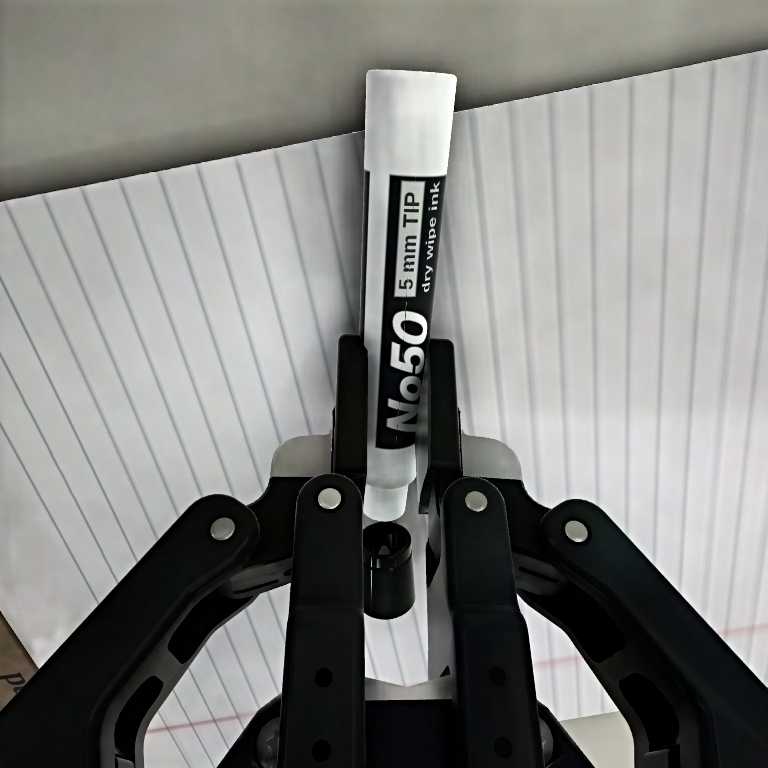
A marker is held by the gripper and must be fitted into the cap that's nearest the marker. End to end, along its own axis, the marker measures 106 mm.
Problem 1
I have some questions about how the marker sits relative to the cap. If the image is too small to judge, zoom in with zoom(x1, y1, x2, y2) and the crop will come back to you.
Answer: zoom(250, 380, 480, 610)
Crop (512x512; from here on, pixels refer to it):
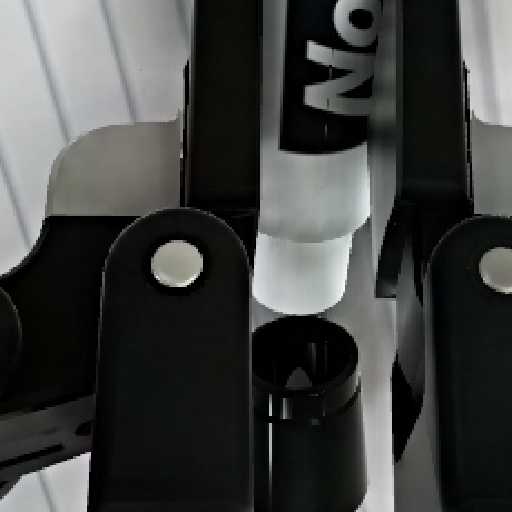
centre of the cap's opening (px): (298, 353)
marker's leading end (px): (296, 282)
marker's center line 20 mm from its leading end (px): (305, 147)
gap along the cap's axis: 10.9 mm
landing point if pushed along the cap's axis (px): (299, 350)
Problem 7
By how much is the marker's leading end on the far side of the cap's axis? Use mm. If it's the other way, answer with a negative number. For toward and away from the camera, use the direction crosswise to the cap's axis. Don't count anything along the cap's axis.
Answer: 0.4
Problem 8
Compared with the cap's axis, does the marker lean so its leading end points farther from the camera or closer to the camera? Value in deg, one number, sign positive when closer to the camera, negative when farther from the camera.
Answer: 0
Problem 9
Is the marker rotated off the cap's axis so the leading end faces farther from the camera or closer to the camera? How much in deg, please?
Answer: 0 degrees
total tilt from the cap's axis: 4 degrees
